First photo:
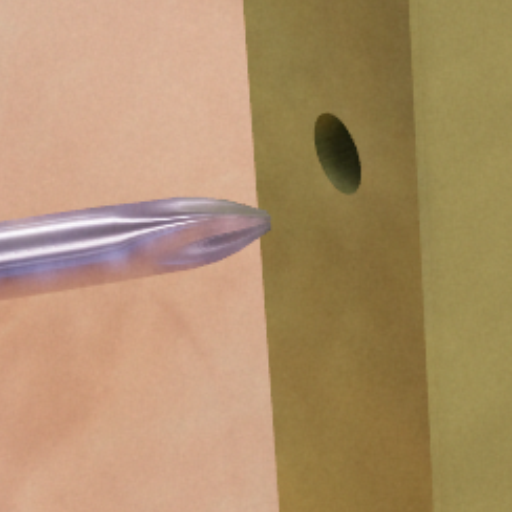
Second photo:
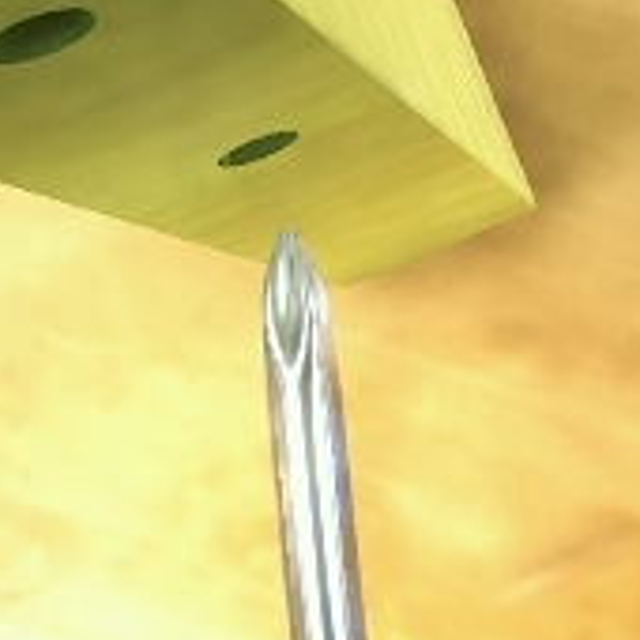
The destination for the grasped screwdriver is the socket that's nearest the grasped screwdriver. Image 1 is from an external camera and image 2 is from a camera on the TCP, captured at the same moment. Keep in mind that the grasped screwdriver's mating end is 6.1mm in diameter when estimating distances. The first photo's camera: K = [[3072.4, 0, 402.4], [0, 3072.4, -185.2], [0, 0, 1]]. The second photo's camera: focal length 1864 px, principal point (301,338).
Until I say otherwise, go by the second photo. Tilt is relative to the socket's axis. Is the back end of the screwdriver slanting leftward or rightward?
It slants leftward.
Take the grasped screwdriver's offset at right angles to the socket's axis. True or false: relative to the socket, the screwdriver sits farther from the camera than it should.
True
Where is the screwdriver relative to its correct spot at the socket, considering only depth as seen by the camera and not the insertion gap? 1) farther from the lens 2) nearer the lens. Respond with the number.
1
